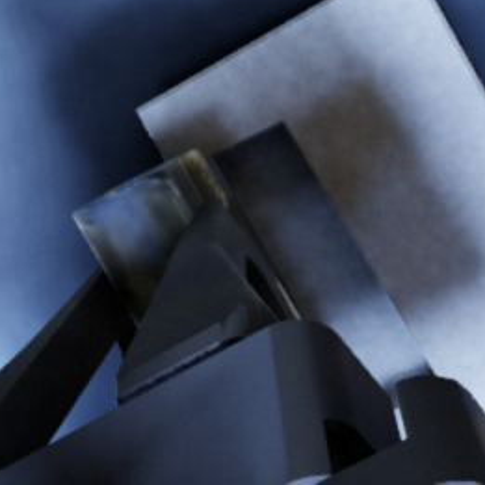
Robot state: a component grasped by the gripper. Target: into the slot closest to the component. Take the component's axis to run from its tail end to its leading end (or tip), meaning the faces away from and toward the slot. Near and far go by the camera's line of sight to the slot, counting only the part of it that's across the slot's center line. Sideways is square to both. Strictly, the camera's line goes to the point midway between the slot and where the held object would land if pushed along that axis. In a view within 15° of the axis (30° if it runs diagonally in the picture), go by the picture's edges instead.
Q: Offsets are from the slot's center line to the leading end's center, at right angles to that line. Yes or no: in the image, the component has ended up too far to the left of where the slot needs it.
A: Yes

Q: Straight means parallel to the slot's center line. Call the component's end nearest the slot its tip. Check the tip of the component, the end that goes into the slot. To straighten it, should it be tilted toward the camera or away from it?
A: Toward the camera

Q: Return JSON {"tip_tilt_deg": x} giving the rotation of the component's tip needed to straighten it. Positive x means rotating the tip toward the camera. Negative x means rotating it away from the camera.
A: {"tip_tilt_deg": 3}

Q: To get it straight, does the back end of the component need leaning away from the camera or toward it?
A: Away from the camera

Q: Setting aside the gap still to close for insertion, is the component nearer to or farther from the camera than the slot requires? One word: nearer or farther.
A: farther
